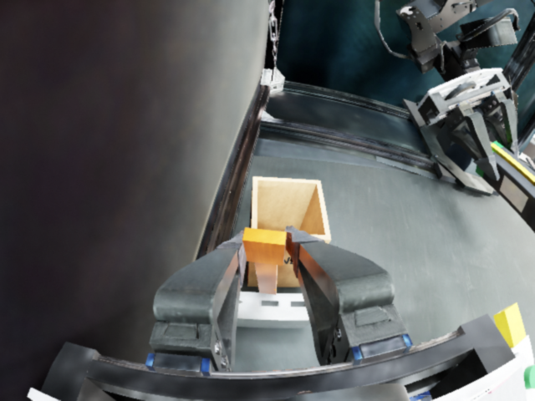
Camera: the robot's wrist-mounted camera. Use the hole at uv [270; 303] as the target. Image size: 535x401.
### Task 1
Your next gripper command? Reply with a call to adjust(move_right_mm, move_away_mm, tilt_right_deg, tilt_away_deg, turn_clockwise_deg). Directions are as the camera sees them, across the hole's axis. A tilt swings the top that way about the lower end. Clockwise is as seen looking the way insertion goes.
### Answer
adjust(5.2, -8.1, 6, 1, -7)
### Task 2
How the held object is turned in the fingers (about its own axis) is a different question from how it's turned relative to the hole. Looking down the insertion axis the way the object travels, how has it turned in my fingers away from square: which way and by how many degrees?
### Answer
Clockwise, 11 degrees
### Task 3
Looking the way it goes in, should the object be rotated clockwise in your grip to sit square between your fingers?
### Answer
No
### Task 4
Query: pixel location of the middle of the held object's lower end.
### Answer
(267, 291)
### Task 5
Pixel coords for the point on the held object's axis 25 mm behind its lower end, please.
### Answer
(267, 281)
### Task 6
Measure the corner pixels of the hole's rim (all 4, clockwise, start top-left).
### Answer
(261, 300), (278, 301), (278, 306), (261, 305)
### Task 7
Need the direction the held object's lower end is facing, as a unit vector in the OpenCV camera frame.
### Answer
[0.02, 0.62, 0.78]
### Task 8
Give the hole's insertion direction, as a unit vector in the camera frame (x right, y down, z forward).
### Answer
[-0.09, 0.61, 0.79]
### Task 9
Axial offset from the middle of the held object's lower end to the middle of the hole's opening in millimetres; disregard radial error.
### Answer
Hard to tell from this far: roughly 0 to 11 mm. A closer look would help.
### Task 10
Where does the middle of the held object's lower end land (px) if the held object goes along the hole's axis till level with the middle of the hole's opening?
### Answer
(267, 292)
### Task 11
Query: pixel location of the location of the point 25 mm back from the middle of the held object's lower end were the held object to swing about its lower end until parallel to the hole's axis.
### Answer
(271, 282)
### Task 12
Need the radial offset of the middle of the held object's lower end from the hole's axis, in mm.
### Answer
9.6
